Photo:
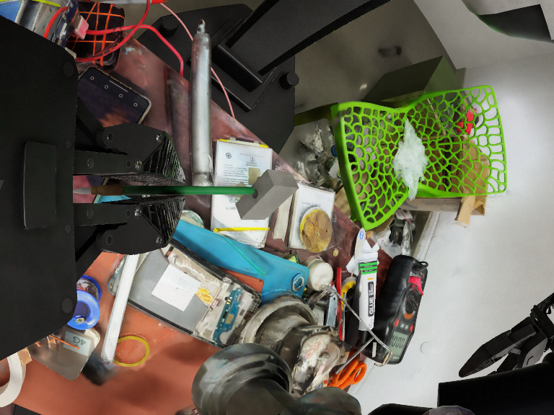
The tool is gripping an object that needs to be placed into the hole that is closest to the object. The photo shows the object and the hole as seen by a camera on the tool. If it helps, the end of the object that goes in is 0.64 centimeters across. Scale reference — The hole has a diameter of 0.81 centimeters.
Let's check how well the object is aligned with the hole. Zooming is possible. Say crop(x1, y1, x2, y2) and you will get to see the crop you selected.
crop(200, 120, 300, 220)
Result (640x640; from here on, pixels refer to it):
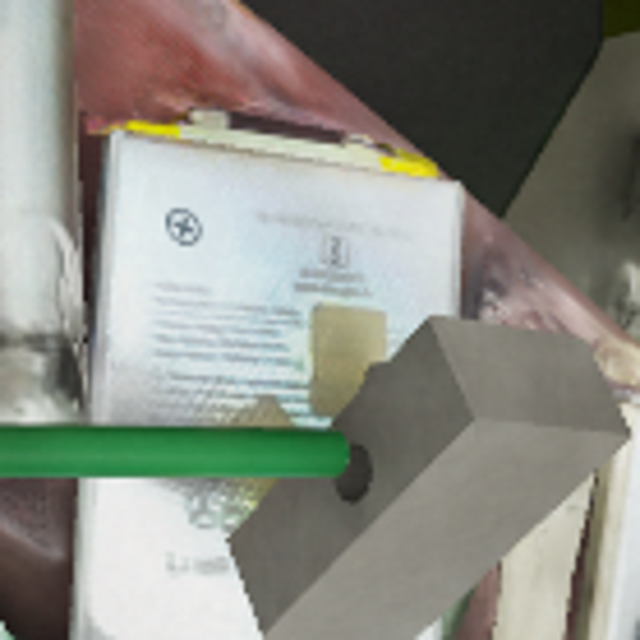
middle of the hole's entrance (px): (352, 473)
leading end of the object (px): (336, 453)
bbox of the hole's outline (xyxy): [333, 443, 372, 503]
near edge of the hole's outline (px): (372, 474)
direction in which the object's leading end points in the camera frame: [0.71, -0.03, 0.70]
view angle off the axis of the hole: 50°
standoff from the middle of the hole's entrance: 0.44 cm
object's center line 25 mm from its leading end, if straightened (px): (181, 440)
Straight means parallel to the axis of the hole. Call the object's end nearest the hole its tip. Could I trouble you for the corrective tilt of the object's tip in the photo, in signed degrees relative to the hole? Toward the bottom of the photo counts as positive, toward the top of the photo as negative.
+3°
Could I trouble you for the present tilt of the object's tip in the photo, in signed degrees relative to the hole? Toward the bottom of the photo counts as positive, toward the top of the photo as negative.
-3°
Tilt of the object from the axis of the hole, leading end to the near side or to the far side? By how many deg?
0°
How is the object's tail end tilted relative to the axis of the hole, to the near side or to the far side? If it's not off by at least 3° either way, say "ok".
ok
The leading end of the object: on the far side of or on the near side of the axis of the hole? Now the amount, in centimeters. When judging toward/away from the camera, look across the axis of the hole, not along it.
0.15 cm to the near side
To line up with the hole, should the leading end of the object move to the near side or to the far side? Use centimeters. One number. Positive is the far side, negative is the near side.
0.15
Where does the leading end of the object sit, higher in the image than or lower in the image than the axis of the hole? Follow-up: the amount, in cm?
0.25 cm higher
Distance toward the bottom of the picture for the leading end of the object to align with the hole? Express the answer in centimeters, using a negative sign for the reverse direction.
0.25
